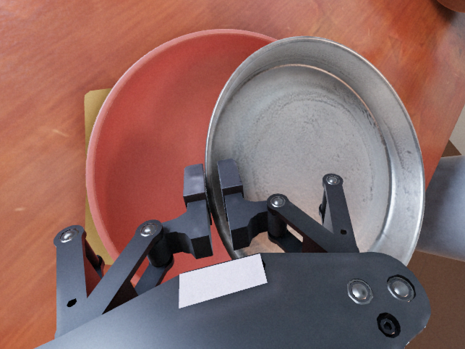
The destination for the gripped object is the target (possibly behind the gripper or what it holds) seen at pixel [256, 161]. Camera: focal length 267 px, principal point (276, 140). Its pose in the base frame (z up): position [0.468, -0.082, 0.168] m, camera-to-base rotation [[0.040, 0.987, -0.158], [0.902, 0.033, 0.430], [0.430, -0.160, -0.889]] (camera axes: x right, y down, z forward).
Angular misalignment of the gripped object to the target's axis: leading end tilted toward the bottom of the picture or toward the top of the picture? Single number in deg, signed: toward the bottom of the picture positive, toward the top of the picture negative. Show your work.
Leading end at (316, 167)
20 mm back along its center line: (340, 164)
If it were straight, that would be at (338, 165)
The difference has a component of 0.5 px toward the top of the picture
At about 1.95 px/mm, that's 0.5 / 1.95 = 0.3 mm
Its rear end leans asin(0.3 / 20) = 1° that way, so its leading end points toward the bottom of the picture
Answer: 1
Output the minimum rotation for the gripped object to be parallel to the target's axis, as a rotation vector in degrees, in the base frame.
[4, 1, 0]
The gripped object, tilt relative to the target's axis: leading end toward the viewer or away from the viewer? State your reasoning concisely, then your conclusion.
If it were straight, the gripped object would be seen about 34° from end-on
It's seen about 38° from end-on
Its rear end leans 38 - 34 = 4° away from the viewer, so its leading end points toward the viewer
Answer: Toward
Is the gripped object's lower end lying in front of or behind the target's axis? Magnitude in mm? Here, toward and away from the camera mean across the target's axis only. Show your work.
Leading end at (316, 167), target at (256, 161)
Gap along the axis ≈ 6.6 mm
Pushed straight in, it lands at (310, 168)
Its miss has a component of 52.3 px away from the viewer
Scale that way ≈ 1.54 px/mm
Offset = 52.3 / 1.54 = 34.0 mm
Answer: 34.0 mm behind
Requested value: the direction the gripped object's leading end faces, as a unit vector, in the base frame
[0.02, -0.06, -1.00]
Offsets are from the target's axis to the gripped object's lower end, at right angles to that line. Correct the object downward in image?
No
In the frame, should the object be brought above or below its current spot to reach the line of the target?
Above
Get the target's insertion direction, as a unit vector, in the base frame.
[0.00, 0.00, -1.00]
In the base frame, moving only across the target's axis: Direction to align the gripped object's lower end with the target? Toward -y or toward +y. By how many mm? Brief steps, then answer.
Move toward the bottom of the picture ≈ -9.0 mm, along [0.99, 0.14, 0.00]
Move away from the viewer ≈ -34.0 mm, along [-0.14, 0.99, 0.00]
y: -9.0 × 0.14 + -34.0 × 0.99 = -34.9 mm
Answer: 34.9 mm -y
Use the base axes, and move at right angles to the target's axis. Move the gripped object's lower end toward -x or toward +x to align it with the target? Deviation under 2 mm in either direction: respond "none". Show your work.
Move toward the bottom of the picture ≈ -9.0 mm, along [0.99, 0.14, 0.00]
Move away from the viewer ≈ -34.0 mm, along [-0.14, 0.99, 0.00]
x: -9.0 × 0.99 + -34.0 × -0.14 = -4.1 mm
Answer: -x
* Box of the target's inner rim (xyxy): [93, 34, 360, 312]
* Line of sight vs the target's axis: 22°
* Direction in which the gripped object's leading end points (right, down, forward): [-0.48, 0.18, 0.86]
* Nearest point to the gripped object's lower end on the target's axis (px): (260, 160)
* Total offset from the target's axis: 35.2 mm
